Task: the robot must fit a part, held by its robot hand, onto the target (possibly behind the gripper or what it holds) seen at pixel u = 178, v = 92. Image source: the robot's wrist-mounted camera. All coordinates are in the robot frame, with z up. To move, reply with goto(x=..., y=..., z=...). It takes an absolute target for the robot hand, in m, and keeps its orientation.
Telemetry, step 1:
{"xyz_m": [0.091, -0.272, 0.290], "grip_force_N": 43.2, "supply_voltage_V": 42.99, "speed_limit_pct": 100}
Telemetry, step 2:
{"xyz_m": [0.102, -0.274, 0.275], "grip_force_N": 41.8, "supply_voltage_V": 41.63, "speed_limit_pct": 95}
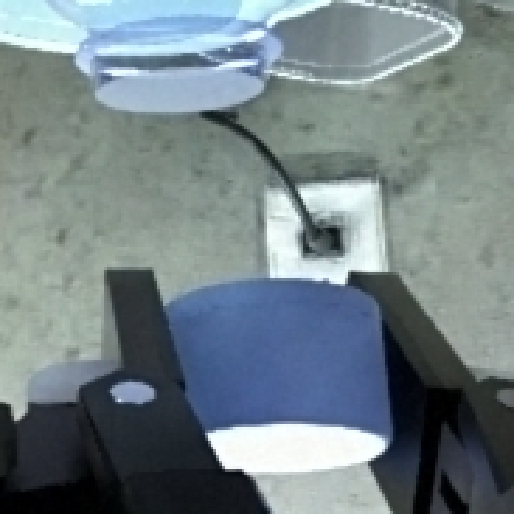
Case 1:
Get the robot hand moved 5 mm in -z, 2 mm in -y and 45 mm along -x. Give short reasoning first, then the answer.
Now at [0.102, -0.274, 0.275]
Move by [-0.045, -0.002, -0.005]
x: 0.102 - 0.045 = 0.057
y: -0.274 - 0.002 = -0.276
z: 0.275 - 0.005 = 0.270
Answer: goto(x=0.057, y=-0.276, z=0.270)
